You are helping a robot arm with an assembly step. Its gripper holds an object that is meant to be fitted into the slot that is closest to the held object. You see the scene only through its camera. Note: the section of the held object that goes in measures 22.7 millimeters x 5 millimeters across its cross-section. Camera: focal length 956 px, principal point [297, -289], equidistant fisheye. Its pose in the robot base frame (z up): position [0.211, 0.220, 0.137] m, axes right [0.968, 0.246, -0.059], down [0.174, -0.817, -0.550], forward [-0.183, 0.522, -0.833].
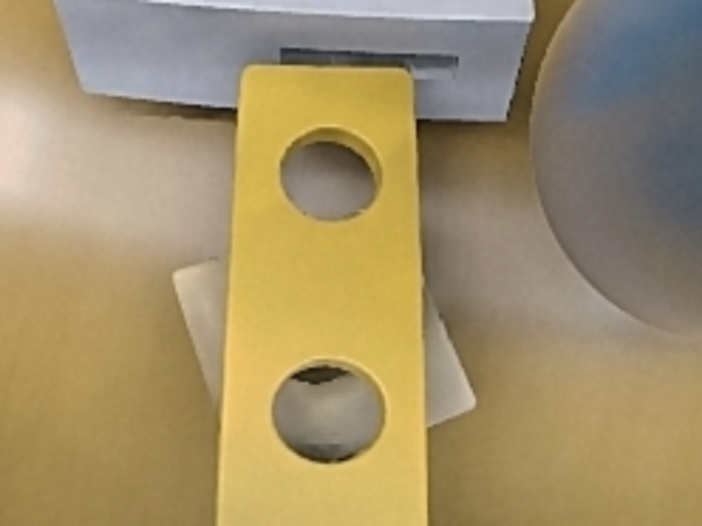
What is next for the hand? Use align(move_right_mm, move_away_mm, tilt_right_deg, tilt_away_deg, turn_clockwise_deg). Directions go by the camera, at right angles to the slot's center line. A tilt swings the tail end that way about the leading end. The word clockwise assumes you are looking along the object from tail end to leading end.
align(5.3, 0.2, -4, -9, -7)
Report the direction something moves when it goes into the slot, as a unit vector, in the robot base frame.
[-0.16, 0.91, -0.39]
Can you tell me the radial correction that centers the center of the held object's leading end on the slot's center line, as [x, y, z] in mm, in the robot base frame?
[5.2, 0.8, -0.3]
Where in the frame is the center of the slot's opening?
[368, 64]
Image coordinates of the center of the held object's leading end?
[327, 70]
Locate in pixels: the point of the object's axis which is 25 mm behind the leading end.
[324, 250]
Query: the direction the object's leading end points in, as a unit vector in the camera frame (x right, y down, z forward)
[0.03, -0.67, 0.74]
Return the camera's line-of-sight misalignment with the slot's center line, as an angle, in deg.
55
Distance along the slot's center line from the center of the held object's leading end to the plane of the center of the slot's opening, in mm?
1.5 mm
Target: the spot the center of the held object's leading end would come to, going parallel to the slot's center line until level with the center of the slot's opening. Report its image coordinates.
[328, 61]
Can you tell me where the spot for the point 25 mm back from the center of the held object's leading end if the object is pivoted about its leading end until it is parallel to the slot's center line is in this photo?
[312, 239]
